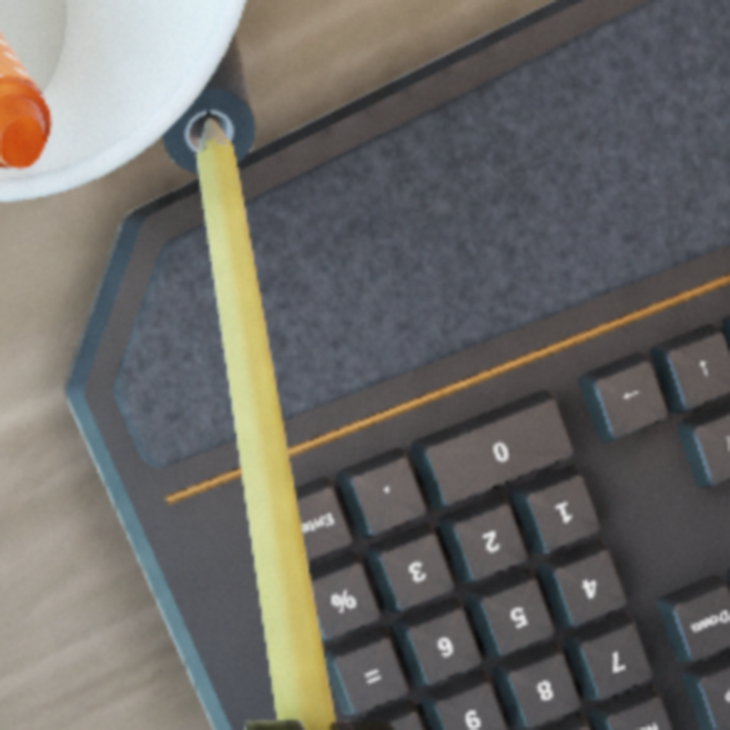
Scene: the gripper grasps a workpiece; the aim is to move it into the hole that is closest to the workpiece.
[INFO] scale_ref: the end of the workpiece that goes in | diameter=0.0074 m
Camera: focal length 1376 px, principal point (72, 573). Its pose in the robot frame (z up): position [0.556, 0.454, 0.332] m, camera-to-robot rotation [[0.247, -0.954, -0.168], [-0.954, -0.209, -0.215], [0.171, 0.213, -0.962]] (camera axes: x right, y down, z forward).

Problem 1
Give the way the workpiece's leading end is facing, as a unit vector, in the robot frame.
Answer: [0.60, 0.03, -0.80]
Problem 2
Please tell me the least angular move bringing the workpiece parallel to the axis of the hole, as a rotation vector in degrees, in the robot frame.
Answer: [-1, 3, -1]
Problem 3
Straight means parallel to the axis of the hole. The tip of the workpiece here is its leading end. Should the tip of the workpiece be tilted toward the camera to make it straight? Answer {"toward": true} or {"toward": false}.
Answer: {"toward": false}
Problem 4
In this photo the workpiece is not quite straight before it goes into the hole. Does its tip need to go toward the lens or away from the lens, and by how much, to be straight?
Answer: Away from the lens, 3°
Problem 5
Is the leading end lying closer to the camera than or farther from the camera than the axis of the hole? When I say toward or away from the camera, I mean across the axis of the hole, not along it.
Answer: Closer
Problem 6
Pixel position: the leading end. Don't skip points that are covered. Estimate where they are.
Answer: (208, 111)
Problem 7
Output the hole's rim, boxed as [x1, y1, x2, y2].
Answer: [189, 114, 229, 151]
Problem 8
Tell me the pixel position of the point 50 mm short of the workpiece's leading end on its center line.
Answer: (233, 265)
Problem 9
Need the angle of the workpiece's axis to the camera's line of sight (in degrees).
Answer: 30°
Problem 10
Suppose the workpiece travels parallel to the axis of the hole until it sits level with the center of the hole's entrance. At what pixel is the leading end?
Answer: (206, 98)
